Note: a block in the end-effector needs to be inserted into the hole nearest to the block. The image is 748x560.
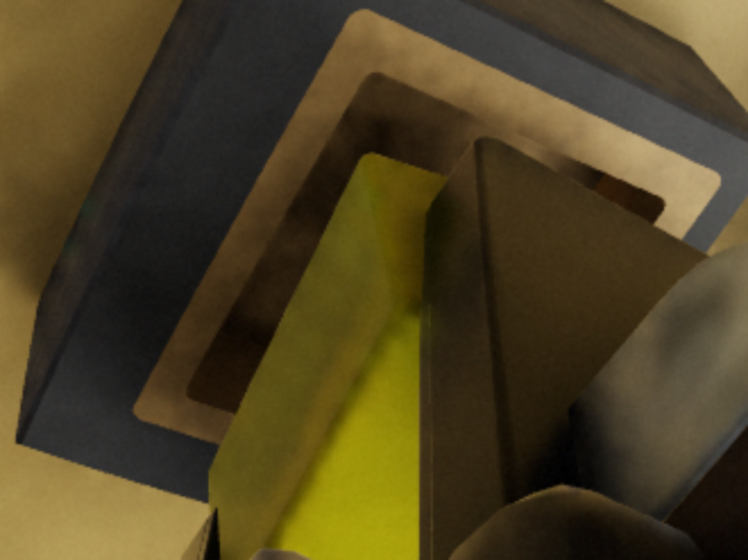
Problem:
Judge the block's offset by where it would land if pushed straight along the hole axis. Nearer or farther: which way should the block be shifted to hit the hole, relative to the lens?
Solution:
Nearer
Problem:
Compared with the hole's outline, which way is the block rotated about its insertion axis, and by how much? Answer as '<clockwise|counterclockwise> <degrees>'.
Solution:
counterclockwise 5
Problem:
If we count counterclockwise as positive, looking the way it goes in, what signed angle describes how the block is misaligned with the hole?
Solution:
5°
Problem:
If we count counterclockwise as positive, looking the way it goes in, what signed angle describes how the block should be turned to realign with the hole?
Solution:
-5°
